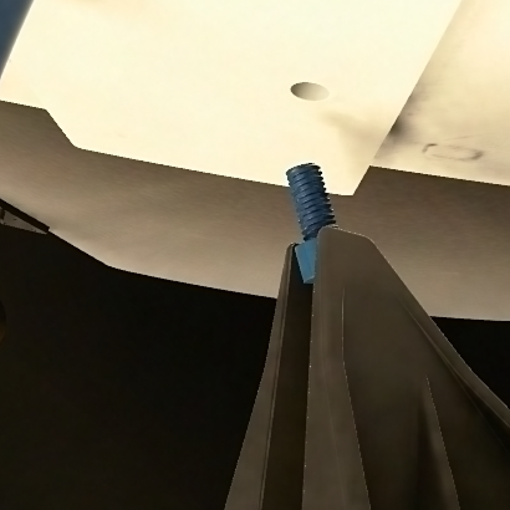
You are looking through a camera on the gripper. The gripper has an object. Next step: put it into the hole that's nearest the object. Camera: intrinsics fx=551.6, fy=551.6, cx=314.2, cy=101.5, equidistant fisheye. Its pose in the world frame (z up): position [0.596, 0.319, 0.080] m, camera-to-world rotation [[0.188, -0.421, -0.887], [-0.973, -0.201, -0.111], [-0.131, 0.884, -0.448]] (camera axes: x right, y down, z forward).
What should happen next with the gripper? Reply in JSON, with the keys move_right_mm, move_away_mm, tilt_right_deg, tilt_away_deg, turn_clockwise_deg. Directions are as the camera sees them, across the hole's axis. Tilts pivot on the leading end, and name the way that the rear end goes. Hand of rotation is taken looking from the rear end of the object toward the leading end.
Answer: {"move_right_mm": -1.0, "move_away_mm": -3.4, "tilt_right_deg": -23, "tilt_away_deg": 1, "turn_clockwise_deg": 0}

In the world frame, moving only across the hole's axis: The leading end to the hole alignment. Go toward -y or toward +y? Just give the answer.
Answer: +y

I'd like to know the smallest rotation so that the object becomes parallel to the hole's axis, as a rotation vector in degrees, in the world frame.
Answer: [-23, -3, 0]

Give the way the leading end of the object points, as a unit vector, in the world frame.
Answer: [-0.05, 0.38, -0.92]

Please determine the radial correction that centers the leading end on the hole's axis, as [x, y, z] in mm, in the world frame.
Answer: [3.3, 1.4, 0.0]

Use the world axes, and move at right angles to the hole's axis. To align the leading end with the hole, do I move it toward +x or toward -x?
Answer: +x
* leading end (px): x=302, y=169
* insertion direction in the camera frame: [0.13, -0.88, 0.45]
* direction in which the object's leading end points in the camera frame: [-0.26, -0.87, 0.42]
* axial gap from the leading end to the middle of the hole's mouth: 18 mm
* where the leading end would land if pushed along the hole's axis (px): x=313, y=99
